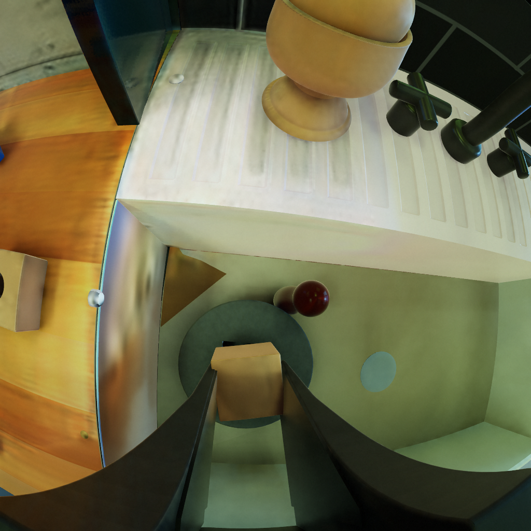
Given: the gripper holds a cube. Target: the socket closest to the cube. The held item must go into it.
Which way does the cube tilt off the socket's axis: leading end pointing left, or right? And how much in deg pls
1° right
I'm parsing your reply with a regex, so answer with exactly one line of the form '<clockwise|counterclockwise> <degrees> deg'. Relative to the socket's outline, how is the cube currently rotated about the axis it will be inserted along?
counterclockwise 11 deg
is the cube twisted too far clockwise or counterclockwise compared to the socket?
counterclockwise
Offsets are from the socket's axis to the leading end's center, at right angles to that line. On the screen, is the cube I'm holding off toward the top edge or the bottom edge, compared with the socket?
top
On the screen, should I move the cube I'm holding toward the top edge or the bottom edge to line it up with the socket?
bottom
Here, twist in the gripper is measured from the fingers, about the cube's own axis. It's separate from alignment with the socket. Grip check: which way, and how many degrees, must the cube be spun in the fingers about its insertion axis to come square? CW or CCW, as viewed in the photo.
CW 9°
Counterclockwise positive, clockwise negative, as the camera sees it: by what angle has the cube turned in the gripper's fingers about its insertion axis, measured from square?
9°
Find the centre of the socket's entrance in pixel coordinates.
(246, 367)
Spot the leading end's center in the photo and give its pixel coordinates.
(246, 370)
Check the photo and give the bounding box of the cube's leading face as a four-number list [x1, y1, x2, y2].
[215, 341, 276, 398]
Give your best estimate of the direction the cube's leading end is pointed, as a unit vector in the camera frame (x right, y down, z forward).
[-0.11, 0.11, 0.99]
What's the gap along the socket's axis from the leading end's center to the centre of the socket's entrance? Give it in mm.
Can't tell exactly from nearly end-on: about 1 to 18 mm. A side view would settle it.
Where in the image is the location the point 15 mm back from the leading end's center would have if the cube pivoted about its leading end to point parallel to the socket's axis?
(248, 378)
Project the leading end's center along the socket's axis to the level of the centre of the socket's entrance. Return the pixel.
(245, 365)
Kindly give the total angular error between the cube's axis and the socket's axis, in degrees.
2
